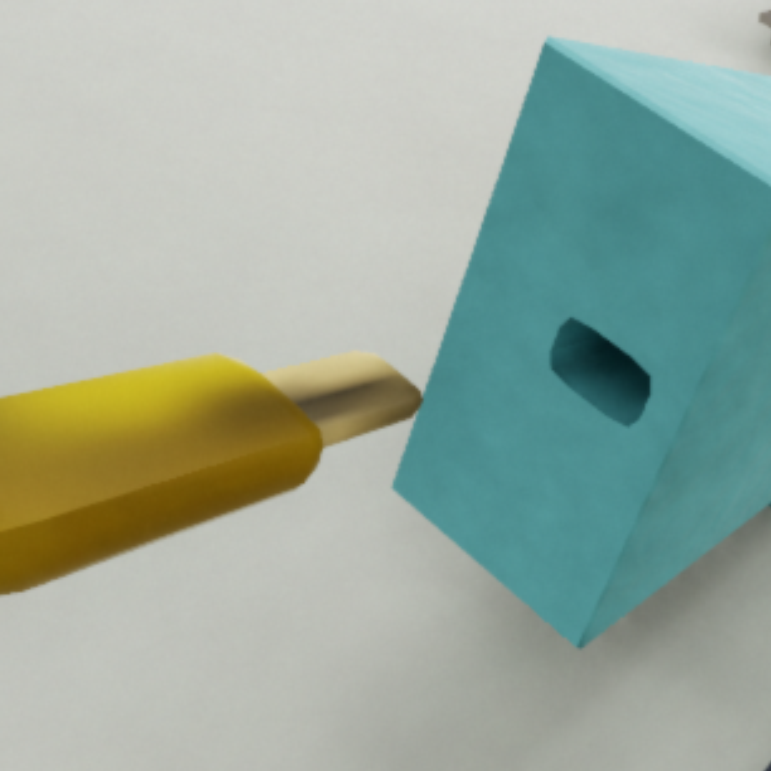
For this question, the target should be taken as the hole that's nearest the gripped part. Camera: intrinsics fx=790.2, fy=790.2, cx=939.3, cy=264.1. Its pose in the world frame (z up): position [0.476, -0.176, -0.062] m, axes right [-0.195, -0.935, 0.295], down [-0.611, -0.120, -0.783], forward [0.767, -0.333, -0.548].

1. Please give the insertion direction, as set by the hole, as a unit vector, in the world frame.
[0.73, -0.61, -0.31]
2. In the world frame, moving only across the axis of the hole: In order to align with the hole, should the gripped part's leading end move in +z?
no
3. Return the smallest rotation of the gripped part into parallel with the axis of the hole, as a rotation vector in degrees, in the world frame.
[1, 1, 0]
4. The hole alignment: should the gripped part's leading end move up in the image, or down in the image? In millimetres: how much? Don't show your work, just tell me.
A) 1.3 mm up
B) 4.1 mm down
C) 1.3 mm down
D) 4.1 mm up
B
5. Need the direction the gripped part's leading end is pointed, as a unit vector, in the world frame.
[0.73, -0.62, -0.29]
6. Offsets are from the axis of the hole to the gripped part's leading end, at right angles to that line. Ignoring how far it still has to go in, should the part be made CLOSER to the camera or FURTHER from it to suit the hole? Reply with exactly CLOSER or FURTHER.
FURTHER
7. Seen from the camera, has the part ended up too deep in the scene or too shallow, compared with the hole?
Too shallow
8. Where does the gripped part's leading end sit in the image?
(395, 380)
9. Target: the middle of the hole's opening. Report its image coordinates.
(599, 372)
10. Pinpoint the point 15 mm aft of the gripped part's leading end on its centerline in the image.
(85, 469)
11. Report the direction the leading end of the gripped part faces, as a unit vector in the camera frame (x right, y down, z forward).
[0.35, -0.15, 0.93]
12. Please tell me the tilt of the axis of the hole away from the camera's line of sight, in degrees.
45 degrees
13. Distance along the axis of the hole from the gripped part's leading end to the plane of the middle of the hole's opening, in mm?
22.6 mm
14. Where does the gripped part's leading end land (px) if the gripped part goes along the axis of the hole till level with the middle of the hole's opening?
(634, 315)
